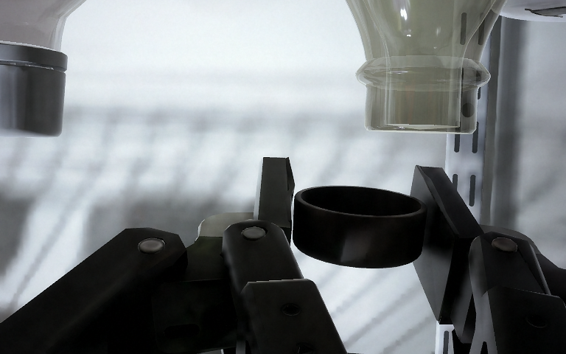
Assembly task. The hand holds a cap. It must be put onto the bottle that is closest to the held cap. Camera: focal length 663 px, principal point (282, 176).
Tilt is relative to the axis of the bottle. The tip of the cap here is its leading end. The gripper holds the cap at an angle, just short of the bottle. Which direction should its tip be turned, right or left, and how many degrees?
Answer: Left, 2.8 degrees
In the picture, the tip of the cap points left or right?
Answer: right
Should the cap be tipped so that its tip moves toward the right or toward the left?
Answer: Its tip should move toward the left.
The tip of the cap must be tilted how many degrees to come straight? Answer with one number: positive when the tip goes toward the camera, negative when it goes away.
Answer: -8.2°
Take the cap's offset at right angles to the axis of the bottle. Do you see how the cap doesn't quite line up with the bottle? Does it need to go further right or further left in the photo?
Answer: It needs to go further right.
